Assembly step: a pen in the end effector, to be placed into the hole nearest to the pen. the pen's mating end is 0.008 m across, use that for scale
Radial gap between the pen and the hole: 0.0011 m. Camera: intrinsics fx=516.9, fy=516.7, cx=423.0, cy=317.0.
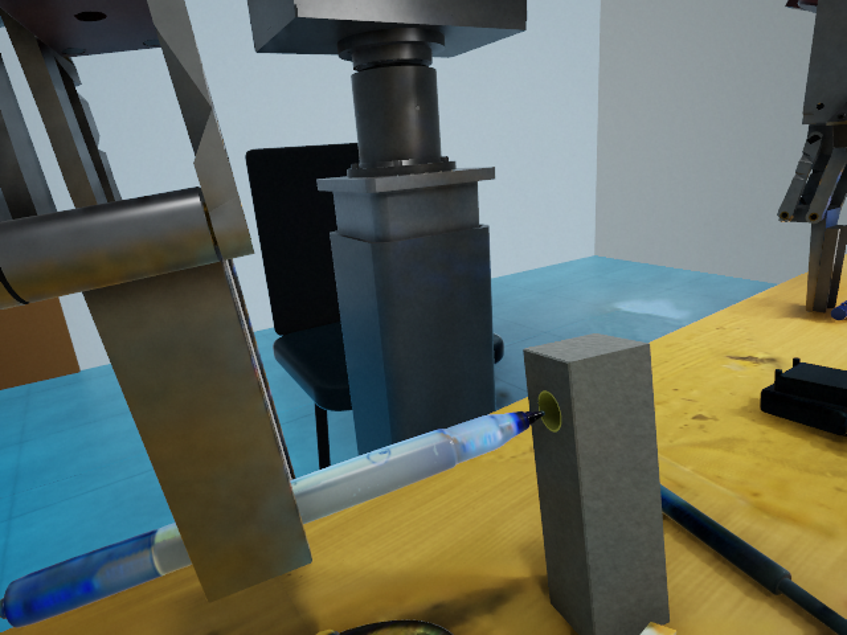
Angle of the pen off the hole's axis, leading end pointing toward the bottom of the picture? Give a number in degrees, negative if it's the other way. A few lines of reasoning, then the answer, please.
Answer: Leading end at (544, 412)
50 mm back along its center line: (364, 477)
If it were straight, that would be at (361, 460)
The difference has a component of 17.7 px toward the bottom of the picture
At about 4.34 px/mm, that's 17.7 / 4.34 = 4.1 mm
Its back end leans asin(4.1 / 50) = 5° that way, so its leading end points toward the top of the picture
=> -5
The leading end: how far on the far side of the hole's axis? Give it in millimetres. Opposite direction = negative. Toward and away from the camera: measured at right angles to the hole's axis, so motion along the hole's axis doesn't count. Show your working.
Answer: Leading end at (544, 412), hole at (549, 411)
Gap along the axis ≈ 1.6 mm
Pushed straight in, it lands at (549, 411)
Its miss has a component of 0.1 px nearer to the camera
Scale that way ≈ 1.84 px/mm
Offset = 0.1 / 1.84 = 0.1 mm
=> -0.1
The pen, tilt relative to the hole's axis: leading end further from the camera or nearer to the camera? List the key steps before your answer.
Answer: Leading end at (544, 412)
50 mm back along its center line: (364, 477)
If it were straight, that would be at (361, 460)
The difference has a component of 1.7 px further from the camera
At about 0.6 px/mm, that's 1.7 / 0.6 = 2.8 mm
Its back end leans asin(2.8 / 50) = 3° that way, so its leading end points nearer to the camera
=> nearer
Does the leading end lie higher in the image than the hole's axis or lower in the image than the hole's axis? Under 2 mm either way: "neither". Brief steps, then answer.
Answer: Leading end at (544, 412), hole at (549, 411)
Gap along the axis ≈ 1.6 mm
Pushed straight in, it lands at (549, 411)
Its miss has a component of 0.1 px toward the bottom of the picture
Scale that way ≈ 3.85 px/mm
Offset = 0.1 / 3.85 = 0.0 mm
=> neither
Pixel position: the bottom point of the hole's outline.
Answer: (555, 430)
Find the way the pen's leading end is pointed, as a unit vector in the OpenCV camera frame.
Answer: [0.93, -0.26, 0.27]
